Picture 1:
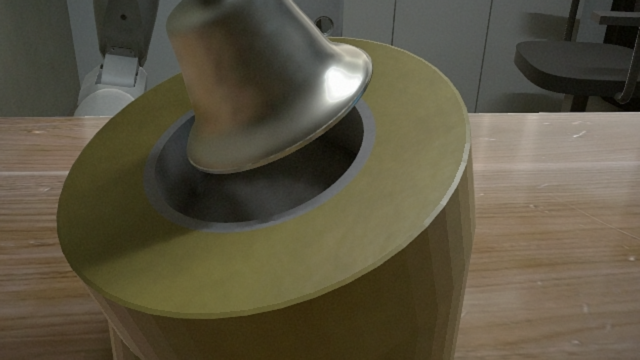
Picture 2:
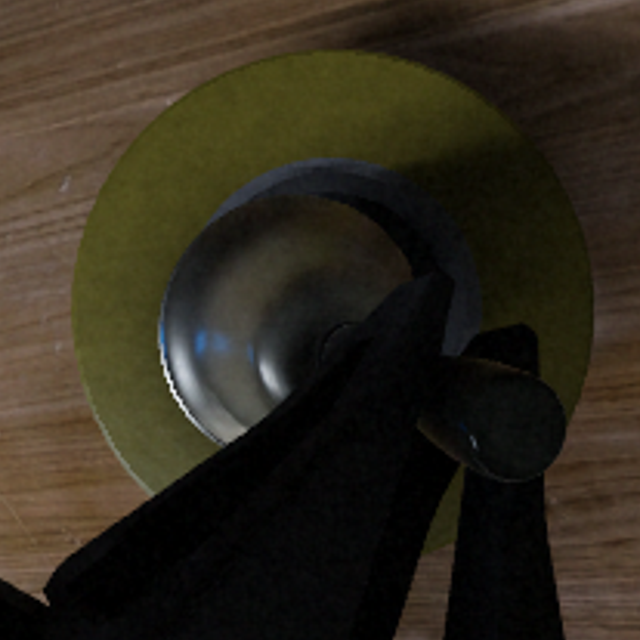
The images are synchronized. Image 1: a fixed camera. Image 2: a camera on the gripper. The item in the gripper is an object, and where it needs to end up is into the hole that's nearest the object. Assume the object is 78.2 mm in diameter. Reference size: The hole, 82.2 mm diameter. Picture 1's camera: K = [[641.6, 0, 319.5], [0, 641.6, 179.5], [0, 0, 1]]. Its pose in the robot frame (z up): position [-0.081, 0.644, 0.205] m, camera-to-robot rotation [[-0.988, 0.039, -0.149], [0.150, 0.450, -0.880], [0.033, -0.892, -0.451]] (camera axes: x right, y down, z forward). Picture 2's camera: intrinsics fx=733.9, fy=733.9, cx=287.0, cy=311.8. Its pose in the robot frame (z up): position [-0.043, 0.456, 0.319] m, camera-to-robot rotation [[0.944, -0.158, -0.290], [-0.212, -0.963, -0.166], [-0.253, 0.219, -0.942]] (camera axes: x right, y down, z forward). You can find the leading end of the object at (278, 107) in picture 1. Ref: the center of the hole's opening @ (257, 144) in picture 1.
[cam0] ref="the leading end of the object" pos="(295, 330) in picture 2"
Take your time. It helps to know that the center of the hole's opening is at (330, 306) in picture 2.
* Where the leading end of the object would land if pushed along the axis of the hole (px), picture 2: (296, 331)
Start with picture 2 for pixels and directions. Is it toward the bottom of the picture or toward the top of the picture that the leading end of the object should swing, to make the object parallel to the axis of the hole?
Down
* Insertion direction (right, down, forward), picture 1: [0.20, 0.73, 0.65]
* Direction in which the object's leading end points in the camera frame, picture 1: [0.42, 0.75, 0.51]
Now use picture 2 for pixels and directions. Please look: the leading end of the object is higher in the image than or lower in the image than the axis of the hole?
Lower
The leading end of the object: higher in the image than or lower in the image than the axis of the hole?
Lower
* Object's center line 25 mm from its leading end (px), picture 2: (316, 340)
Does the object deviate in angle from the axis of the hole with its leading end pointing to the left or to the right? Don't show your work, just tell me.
Left
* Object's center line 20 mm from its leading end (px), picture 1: (253, 63)
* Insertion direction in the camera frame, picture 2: [0.03, 0.04, 1.00]
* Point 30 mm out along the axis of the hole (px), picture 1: (235, 79)
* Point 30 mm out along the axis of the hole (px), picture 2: (333, 300)
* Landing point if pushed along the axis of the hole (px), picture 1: (285, 128)
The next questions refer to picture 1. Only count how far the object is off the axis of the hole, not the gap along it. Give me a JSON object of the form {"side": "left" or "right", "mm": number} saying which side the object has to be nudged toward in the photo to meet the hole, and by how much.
{"side": "left", "mm": 12}
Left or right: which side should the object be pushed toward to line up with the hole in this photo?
left
